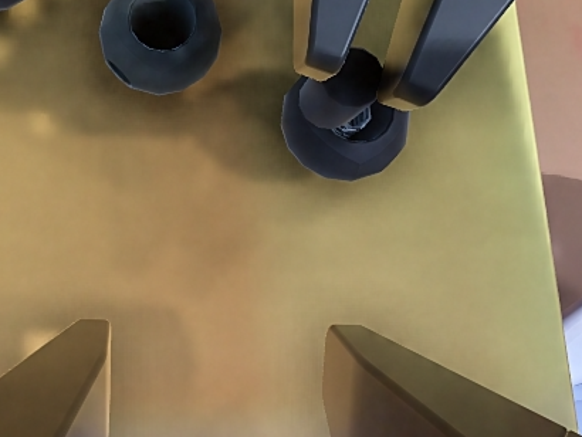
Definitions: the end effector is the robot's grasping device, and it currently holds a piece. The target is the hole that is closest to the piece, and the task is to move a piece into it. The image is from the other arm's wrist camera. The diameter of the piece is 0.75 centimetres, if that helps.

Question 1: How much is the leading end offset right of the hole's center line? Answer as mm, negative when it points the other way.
-4.8
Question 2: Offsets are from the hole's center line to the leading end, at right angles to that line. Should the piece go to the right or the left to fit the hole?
It should go to the right.
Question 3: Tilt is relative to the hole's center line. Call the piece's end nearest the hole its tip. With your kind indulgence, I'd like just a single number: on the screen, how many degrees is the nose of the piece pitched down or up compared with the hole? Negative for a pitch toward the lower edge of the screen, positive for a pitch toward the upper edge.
-1.9°
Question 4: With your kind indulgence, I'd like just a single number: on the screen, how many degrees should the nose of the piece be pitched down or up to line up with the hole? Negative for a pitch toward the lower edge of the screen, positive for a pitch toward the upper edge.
+1.9°
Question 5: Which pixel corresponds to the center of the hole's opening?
[358, 108]
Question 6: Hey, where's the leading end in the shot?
[326, 101]
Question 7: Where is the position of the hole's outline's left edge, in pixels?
[324, 108]
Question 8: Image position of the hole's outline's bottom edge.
[359, 141]
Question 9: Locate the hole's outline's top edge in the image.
[356, 75]
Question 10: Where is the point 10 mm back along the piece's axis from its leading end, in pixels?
[347, 81]
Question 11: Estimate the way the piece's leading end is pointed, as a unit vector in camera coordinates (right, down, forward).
[0.00, 0.22, 0.98]
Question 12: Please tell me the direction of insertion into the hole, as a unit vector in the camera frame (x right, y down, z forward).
[0.01, 0.19, 0.98]
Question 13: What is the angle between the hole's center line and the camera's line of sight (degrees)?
19.6°
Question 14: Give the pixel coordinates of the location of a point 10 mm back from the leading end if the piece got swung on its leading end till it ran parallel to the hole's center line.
[346, 84]
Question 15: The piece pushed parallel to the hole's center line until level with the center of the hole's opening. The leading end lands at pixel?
[322, 105]
